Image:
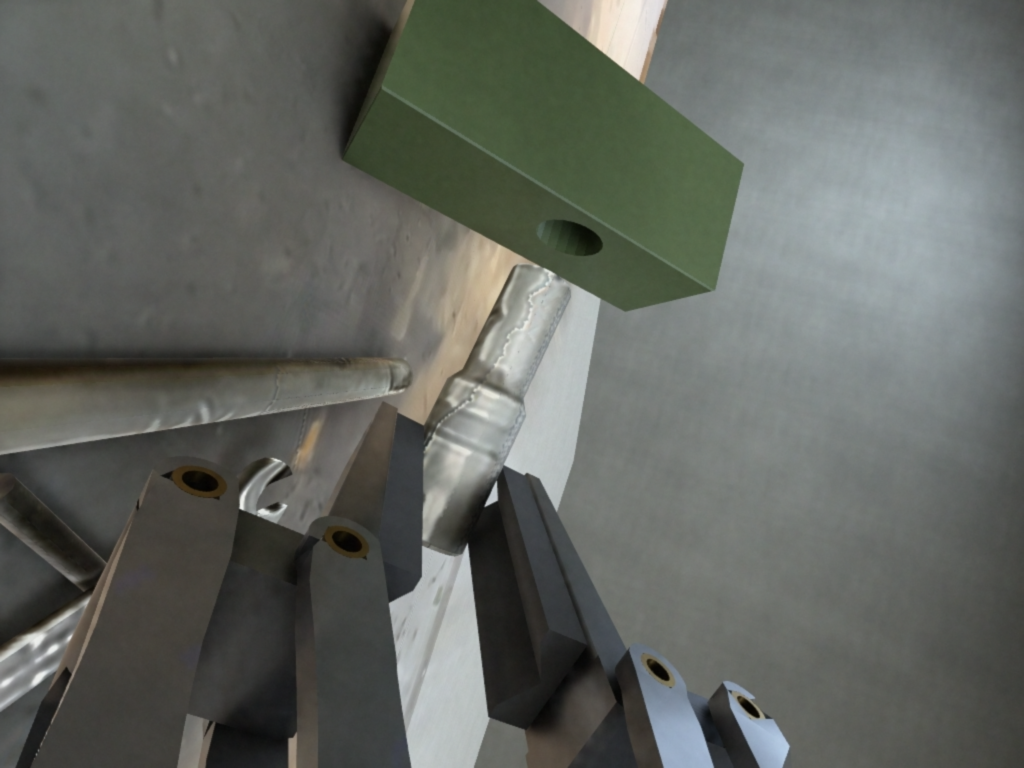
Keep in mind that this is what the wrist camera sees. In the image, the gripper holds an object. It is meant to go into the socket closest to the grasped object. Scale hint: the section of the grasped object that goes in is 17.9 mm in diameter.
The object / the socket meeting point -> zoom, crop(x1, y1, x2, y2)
crop(340, 130, 740, 530)
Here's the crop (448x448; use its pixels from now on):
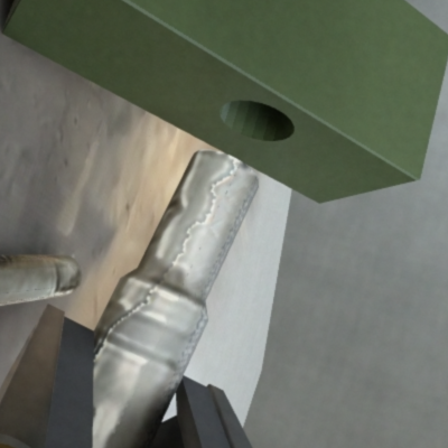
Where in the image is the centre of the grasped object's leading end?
x=226, y=168
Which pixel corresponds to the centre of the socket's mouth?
x=256, y=121
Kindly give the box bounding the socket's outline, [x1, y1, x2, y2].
[219, 100, 294, 141]
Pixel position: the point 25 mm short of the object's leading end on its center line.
x=183, y=258
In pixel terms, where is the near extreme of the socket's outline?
x=262, y=103
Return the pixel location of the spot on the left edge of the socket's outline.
x=219, y=110
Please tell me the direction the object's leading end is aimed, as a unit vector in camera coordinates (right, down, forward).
[0.42, -0.89, 0.18]
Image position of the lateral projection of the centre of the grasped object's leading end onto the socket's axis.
x=241, y=173
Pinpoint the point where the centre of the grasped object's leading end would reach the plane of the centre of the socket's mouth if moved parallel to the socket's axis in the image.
x=242, y=116
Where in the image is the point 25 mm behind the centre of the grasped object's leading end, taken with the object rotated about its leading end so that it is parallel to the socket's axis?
x=198, y=263
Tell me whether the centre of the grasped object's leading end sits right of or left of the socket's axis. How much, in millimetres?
3.8 mm left
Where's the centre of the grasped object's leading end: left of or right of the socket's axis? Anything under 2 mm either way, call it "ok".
Left
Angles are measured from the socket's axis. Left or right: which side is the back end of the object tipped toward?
Left
